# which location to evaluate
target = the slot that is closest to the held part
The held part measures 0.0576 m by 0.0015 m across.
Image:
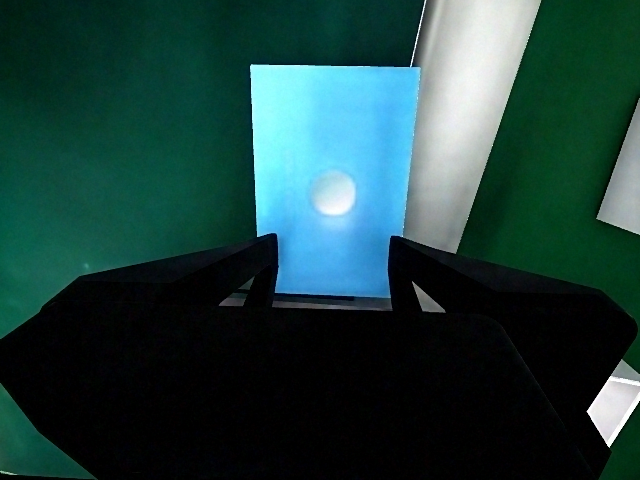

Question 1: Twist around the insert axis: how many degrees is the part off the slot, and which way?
4°, counterclockwise

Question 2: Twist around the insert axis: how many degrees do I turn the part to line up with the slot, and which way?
4°, clockwise

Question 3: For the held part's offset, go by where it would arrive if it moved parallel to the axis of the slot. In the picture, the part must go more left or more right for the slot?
More left

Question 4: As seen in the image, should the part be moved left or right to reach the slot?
Left

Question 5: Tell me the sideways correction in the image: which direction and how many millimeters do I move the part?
Left, 18 mm

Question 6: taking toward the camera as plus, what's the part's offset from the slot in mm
+5 mm

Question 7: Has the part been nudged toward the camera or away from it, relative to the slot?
Toward it

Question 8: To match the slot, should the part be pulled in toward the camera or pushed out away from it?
Pushed out
